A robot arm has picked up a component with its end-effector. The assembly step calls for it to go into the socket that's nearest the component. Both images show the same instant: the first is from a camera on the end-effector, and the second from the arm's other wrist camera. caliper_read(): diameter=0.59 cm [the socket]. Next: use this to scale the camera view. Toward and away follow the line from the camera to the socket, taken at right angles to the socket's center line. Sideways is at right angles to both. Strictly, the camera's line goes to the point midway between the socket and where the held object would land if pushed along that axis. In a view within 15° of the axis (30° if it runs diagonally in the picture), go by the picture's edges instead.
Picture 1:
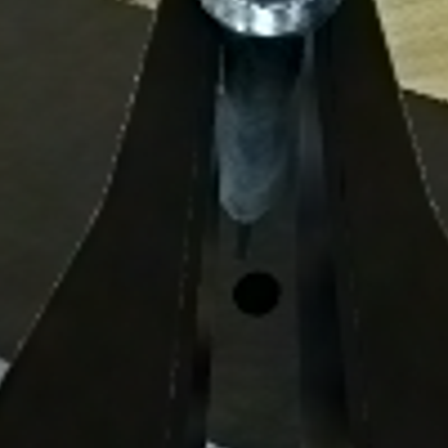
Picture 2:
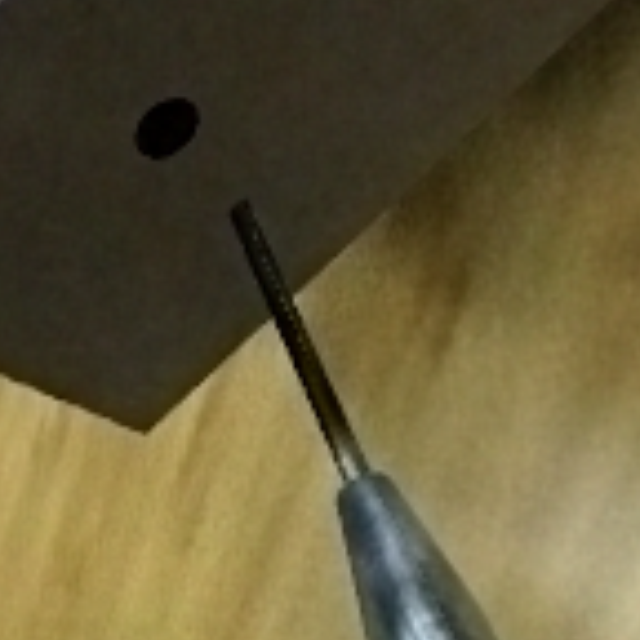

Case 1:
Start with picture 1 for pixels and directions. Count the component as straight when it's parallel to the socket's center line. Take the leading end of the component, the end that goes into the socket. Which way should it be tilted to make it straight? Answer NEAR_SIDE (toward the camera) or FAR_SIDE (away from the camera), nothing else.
NEAR_SIDE
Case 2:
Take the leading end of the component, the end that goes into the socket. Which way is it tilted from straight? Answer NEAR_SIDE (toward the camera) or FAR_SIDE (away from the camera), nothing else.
FAR_SIDE
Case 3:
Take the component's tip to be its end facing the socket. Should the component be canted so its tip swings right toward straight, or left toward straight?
Right
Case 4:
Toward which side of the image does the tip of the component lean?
Left
